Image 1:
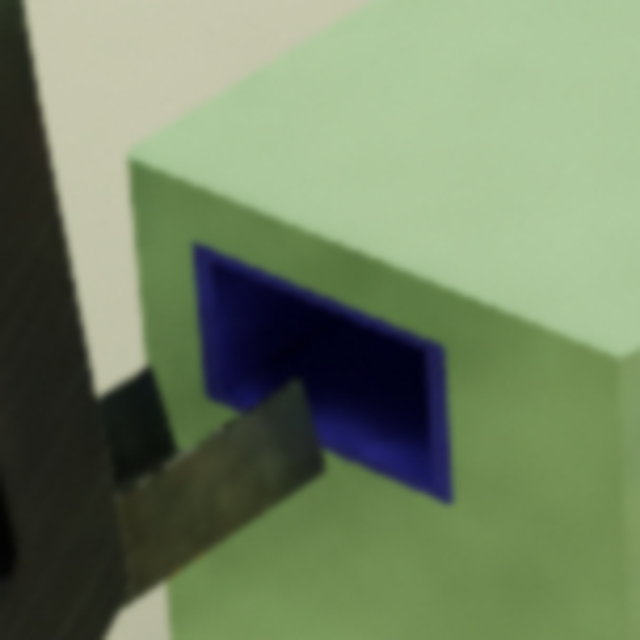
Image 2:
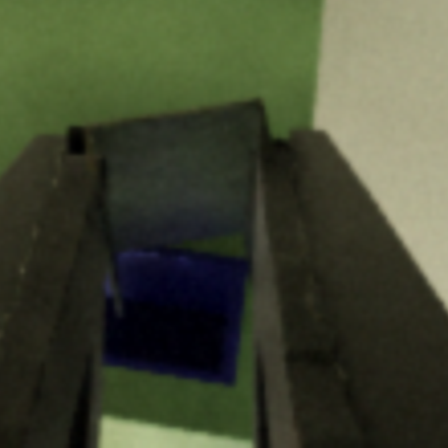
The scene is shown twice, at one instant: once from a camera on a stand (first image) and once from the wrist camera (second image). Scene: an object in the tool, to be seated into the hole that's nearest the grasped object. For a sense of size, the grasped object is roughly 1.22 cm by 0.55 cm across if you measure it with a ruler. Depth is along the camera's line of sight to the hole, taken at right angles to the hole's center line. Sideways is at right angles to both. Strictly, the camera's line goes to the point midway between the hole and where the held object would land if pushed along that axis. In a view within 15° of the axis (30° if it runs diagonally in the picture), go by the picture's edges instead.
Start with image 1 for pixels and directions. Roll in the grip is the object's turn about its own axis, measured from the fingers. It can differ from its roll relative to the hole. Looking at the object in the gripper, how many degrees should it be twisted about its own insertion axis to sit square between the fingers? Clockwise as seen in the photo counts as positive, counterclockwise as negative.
10°

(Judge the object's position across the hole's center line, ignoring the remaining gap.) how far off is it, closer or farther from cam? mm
farther, 4.3 mm

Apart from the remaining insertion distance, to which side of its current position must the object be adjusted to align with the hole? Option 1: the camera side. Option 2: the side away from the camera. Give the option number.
1

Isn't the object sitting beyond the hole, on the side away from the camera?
Yes

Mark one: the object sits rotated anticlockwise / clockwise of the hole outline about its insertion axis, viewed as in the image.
anticlockwise

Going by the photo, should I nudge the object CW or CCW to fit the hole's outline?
Nudge it 17° CW.
